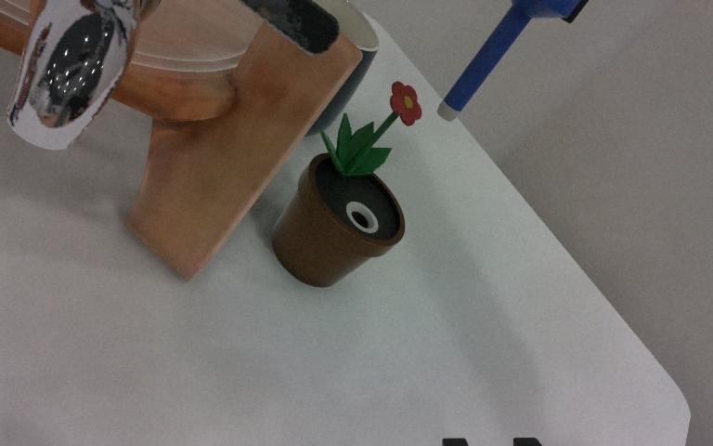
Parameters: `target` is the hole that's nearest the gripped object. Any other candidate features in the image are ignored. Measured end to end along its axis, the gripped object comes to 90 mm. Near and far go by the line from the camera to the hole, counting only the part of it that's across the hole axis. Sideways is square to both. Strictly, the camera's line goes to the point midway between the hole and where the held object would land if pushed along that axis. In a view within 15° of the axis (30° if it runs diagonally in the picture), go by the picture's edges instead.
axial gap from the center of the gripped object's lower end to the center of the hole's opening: 70.3 mm
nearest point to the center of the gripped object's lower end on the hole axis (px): [449, 128]

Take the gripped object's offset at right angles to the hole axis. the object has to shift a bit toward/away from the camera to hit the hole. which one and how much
toward, 8.1 mm

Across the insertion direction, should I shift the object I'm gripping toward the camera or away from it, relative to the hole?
I should shift it toward the camera.
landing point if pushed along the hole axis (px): [360, 204]
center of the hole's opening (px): [362, 217]
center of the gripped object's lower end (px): [444, 116]

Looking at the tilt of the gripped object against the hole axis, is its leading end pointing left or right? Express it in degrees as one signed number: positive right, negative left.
6.9

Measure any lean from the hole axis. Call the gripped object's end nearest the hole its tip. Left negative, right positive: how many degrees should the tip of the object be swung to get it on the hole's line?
-6.9°
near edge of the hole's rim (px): [357, 222]
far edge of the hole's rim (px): [367, 211]

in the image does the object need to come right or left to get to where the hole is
right
